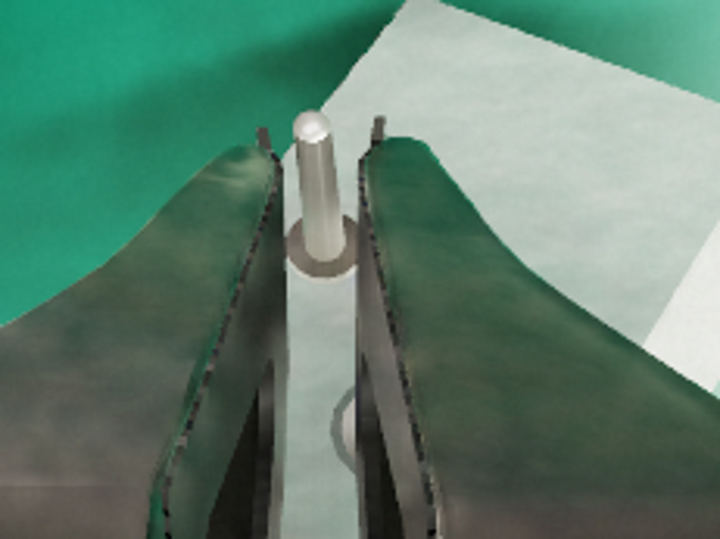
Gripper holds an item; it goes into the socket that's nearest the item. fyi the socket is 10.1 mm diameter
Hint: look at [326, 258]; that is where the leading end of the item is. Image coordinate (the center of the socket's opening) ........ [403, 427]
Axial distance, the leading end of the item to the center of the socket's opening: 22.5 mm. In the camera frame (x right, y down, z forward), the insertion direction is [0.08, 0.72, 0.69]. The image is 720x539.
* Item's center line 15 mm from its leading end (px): [315, 154]
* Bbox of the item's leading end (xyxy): [287, 224, 366, 293]
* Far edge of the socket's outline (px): [398, 376]
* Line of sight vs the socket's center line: 36°
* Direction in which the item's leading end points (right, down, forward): [0.07, 0.59, 0.81]
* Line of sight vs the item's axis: 29°
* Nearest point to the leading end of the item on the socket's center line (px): [391, 252]
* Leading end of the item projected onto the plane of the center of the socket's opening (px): [343, 432]
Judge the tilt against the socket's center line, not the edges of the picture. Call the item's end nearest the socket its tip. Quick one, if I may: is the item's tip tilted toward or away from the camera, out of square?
Away
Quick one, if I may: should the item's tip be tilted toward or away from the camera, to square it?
Toward
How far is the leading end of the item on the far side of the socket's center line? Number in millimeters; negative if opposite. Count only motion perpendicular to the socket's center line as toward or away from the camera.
-0.1
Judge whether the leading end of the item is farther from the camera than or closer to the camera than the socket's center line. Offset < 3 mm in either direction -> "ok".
ok
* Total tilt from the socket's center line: 10°
